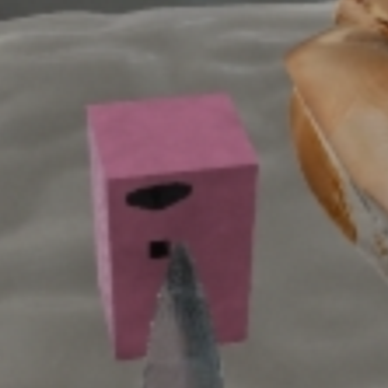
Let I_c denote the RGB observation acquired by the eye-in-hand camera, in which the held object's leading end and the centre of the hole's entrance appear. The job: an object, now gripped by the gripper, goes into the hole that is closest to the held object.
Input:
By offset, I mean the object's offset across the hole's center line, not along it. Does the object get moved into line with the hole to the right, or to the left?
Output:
left
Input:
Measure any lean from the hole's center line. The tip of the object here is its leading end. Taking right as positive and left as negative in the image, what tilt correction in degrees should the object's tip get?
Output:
-10°
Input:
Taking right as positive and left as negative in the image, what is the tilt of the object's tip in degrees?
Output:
10°
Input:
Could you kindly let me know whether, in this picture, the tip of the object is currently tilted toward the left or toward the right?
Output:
The tip is tilted toward the right.
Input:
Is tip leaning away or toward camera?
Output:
away
